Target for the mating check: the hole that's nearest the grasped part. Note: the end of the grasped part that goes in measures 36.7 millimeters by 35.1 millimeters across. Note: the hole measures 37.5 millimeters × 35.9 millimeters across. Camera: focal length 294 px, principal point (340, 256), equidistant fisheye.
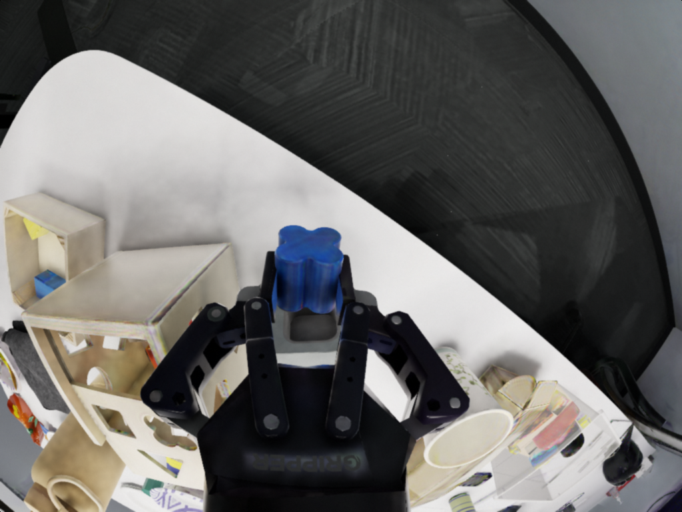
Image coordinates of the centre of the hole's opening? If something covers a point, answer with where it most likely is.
(311, 319)
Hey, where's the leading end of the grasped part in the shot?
(306, 293)
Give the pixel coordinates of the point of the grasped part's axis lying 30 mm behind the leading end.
(308, 256)
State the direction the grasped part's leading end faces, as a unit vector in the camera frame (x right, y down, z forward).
[-0.12, 0.78, 0.61]
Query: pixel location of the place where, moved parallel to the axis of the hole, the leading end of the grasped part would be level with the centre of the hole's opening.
(310, 322)
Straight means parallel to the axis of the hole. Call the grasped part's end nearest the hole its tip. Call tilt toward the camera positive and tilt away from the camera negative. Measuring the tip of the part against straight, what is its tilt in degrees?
+5°
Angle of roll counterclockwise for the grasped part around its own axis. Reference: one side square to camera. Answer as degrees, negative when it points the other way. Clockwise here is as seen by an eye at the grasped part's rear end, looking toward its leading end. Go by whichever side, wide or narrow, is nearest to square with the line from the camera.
1
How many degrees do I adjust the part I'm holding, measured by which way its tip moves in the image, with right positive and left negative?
9°
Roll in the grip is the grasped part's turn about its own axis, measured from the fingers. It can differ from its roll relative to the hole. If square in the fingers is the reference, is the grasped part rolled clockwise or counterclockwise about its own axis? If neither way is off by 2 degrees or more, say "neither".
neither
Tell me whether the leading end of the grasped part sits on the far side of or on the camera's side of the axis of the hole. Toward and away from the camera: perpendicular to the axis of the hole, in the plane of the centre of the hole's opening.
Camera's side
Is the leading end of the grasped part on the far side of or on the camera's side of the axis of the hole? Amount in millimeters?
Camera's side, 2.1 mm
